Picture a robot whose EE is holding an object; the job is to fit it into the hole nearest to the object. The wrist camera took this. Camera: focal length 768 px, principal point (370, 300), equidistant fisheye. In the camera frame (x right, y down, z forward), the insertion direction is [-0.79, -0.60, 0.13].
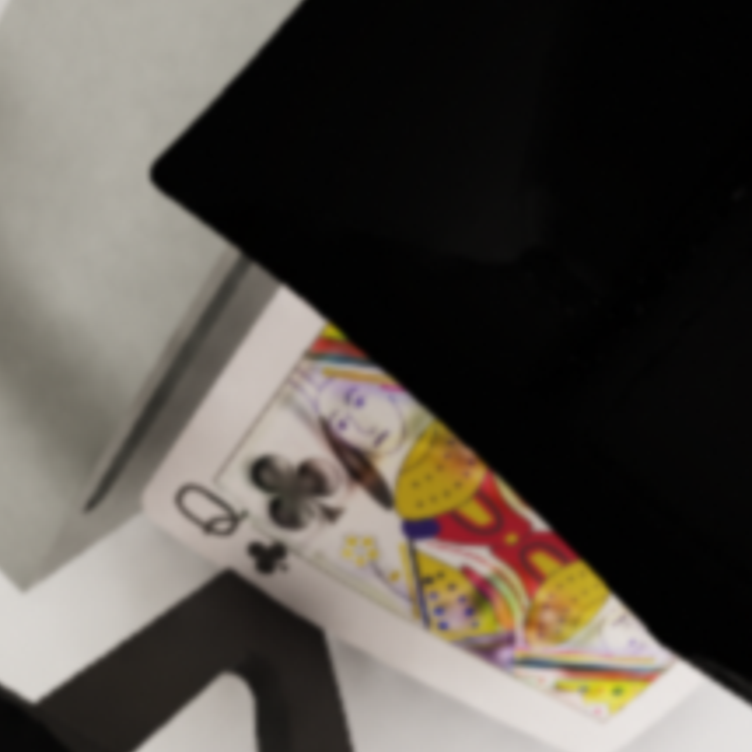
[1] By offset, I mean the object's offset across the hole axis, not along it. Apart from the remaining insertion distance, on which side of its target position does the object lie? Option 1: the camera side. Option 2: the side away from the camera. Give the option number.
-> 2

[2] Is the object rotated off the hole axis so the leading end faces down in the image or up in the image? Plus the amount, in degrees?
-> Down, 4.9°

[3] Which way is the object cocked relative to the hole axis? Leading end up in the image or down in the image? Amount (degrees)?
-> Down, 4.9°

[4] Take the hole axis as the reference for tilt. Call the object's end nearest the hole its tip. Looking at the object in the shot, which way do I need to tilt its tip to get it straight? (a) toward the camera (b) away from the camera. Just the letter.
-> b

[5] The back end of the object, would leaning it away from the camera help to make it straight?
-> No
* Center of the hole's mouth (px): (204, 327)
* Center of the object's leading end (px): (234, 354)
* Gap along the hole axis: 4 mm
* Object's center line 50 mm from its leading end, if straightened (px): (569, 613)
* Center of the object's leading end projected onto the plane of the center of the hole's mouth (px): (212, 336)
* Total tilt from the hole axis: 13.8°
